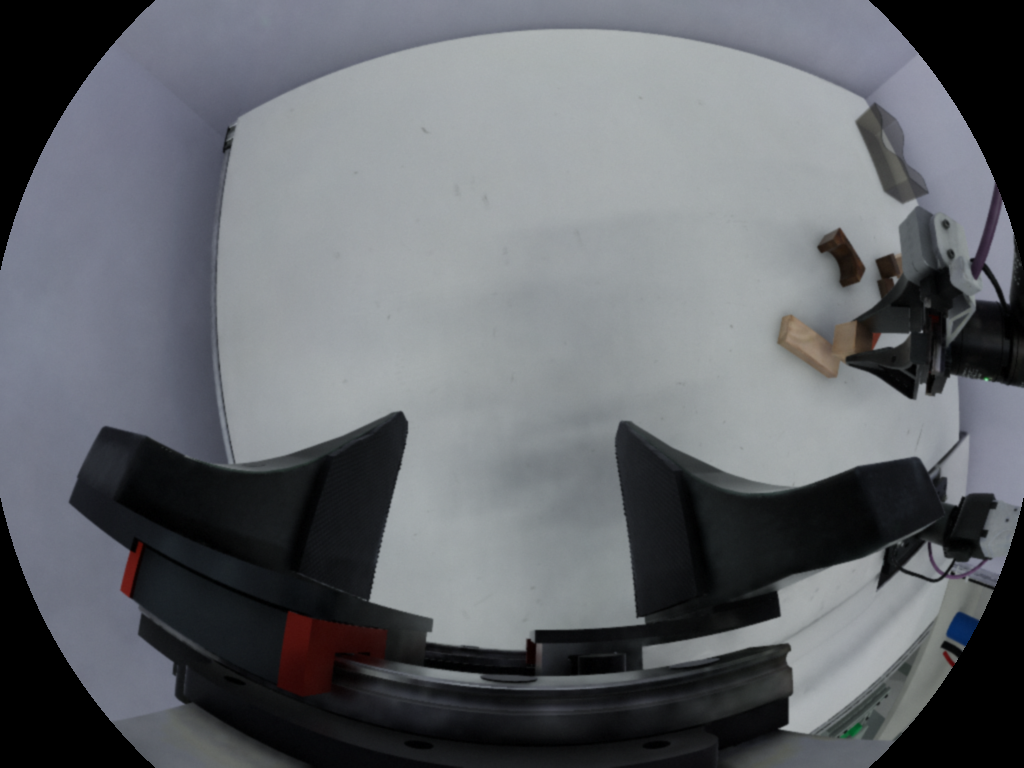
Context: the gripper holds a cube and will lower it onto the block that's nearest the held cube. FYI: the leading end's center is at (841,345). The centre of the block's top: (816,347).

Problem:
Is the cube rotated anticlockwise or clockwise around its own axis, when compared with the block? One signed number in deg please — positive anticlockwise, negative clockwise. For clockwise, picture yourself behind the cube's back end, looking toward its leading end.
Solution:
2

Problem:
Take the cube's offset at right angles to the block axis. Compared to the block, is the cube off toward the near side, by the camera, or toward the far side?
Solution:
Toward the far side, 4.3 mm.

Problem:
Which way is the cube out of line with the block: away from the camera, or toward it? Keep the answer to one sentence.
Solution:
It is out of line away from the camera.

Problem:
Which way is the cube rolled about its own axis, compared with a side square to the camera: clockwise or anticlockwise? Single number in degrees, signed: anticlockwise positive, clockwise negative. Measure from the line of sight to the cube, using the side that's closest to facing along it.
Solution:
-28

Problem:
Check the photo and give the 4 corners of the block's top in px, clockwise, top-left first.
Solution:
(791,313), (841,352), (837,378), (785,341)

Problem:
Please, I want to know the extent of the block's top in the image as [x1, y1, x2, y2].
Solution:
[785, 313, 841, 378]

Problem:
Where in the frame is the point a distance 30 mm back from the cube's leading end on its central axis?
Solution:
(863,342)

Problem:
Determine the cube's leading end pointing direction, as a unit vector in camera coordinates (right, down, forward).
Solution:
[0.01, 0.03, 1.00]

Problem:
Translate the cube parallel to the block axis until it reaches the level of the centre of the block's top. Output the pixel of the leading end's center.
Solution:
(819,349)

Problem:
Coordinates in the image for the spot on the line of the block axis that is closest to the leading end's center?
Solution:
(838,343)
